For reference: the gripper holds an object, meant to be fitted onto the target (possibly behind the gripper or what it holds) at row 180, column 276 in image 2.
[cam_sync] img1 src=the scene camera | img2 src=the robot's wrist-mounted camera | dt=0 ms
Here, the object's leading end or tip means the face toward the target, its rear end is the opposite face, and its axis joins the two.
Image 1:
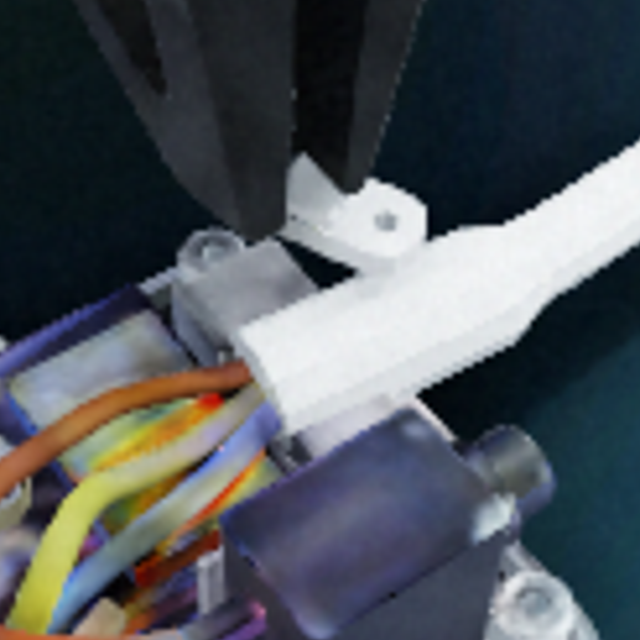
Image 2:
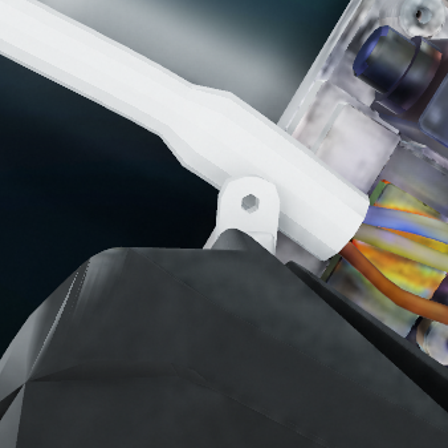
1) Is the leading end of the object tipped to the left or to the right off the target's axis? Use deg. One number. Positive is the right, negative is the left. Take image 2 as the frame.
-1

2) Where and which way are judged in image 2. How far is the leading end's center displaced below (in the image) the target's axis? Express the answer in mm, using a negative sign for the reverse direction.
9.3

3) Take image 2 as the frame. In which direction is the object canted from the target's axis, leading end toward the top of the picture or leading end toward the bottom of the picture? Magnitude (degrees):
Down, 1 deg

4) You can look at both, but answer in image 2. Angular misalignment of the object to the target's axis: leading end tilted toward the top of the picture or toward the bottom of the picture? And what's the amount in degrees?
Down, 1 deg
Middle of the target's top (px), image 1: x=390, y=294
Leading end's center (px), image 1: x=316, y=213
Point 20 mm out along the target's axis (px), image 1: x=401, y=138
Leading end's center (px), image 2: x=242, y=251
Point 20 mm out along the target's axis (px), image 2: x=305, y=208
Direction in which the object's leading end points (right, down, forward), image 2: [-0.15, -0.22, 0.97]
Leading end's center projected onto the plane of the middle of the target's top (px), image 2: x=241, y=248
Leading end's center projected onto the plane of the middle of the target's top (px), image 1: x=316, y=225
